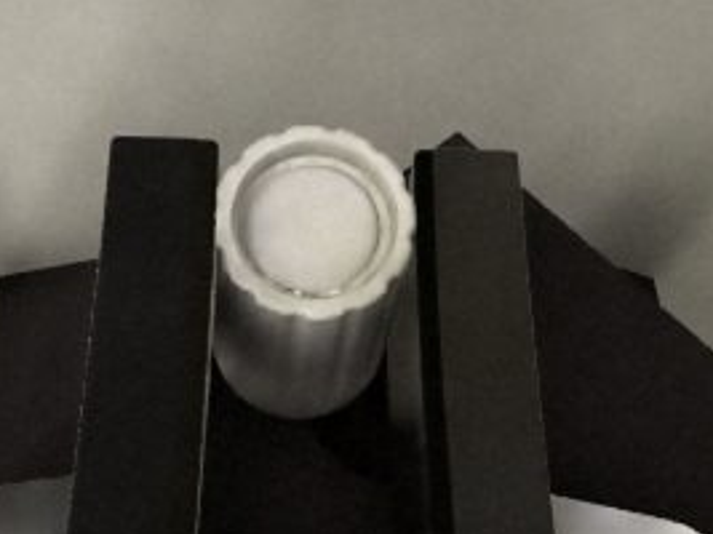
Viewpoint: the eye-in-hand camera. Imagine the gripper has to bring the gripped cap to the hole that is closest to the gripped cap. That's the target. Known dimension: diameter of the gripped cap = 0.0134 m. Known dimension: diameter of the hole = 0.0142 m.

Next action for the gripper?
Tilt the gripped cap's rear end 16° to the far side, pivoting on its leading end. Shift the gripped cap 8.4 mm right and 2.6 mm to the near side. Then guide it straight in.
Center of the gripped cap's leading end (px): [299, 333]
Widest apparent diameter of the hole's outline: 182 px
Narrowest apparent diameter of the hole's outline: 160 px
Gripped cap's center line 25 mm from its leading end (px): [313, 230]
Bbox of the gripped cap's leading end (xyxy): [211, 250, 385, 419]
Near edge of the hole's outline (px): [385, 483]
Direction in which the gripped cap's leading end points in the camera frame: [-0.11, 0.39, 0.91]
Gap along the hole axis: 3.2 mm
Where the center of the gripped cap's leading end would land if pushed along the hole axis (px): [296, 354]
